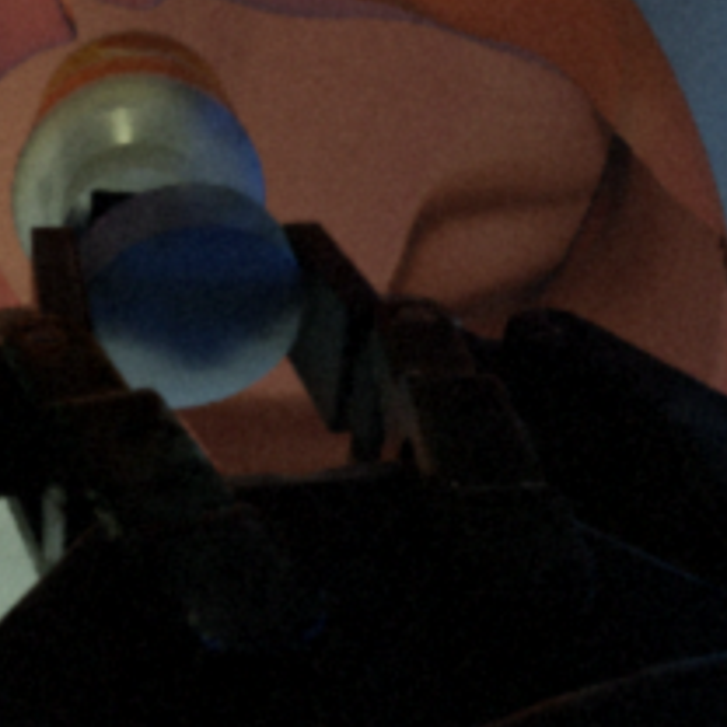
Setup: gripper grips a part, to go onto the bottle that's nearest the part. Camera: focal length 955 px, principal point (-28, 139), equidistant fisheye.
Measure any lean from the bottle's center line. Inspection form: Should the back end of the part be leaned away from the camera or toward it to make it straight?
The back end should be leaned 14° toward the camera.
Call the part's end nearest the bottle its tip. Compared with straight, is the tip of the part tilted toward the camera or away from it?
The tip is tilted 14° toward the camera.
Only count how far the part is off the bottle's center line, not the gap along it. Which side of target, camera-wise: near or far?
Near.
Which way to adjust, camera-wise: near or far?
Far.
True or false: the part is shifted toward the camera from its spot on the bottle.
True
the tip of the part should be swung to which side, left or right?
right
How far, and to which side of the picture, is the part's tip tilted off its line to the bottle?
5° to the left
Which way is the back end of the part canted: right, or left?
It's canted right.
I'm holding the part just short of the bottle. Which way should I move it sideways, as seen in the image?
Left.
